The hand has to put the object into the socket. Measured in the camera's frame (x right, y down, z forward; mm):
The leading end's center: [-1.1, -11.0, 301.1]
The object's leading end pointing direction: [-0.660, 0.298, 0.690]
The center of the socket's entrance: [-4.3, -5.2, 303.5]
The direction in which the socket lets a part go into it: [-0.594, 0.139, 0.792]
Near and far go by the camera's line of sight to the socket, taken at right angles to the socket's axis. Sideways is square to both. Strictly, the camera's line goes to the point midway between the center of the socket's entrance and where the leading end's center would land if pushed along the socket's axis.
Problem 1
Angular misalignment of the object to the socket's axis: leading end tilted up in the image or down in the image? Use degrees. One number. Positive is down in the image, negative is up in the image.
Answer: 8
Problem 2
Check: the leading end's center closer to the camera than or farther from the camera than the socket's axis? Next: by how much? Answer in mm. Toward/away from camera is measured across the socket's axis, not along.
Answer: 2.2 mm farther
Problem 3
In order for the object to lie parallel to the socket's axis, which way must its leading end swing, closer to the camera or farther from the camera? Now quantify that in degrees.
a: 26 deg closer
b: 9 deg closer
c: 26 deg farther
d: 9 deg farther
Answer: d
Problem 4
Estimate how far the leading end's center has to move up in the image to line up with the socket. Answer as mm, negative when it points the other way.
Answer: -4.9
